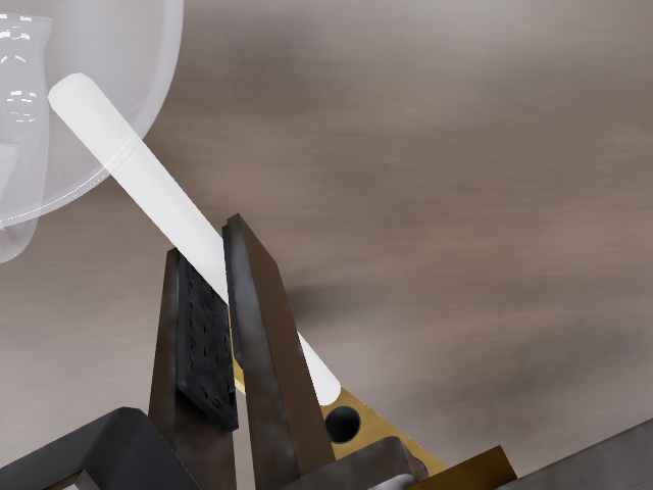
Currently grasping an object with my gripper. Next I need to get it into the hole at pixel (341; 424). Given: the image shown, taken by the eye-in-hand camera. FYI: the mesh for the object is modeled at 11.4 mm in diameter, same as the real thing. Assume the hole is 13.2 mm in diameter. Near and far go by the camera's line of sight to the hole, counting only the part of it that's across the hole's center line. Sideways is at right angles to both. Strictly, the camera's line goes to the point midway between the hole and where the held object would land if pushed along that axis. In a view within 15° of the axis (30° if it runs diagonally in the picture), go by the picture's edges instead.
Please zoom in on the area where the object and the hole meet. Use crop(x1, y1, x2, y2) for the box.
crop(240, 330, 400, 490)
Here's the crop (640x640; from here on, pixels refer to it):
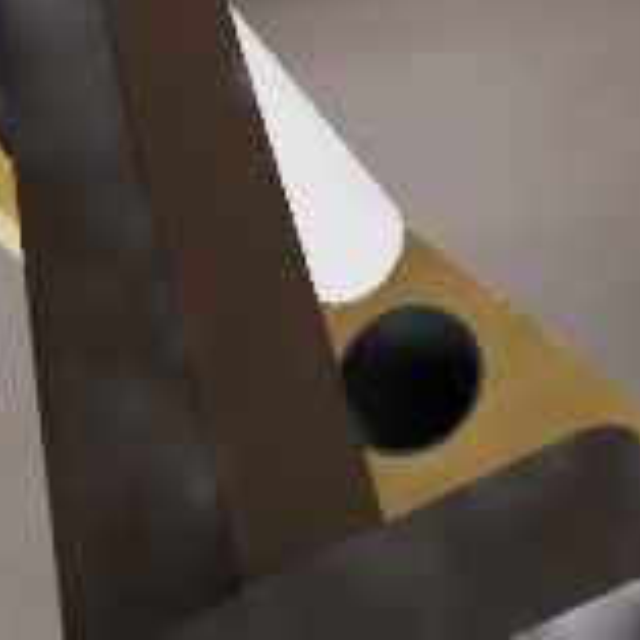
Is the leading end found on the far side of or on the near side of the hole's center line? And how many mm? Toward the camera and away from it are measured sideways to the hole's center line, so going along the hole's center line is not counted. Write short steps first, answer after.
Leading end at (350, 250), hole at (407, 379)
Gap along the axis ≈ 5.9 mm
Pushed straight in, it lands at (370, 279)
Its miss has a component of 101.4 px to the far side
Scale that way ≈ 9.45 px/mm
Offset = 101.4 / 9.45 = 10.7 mm
Final answer: Far side, 10.7 mm
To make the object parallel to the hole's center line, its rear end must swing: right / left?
Right
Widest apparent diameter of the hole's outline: 148 px
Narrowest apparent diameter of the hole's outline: 129 px
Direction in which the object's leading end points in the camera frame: [0.43, 0.67, 0.60]
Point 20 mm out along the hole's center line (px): (336, 277)
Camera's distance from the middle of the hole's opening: 20.6 cm
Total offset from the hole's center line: 11.0 mm
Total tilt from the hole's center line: 8°
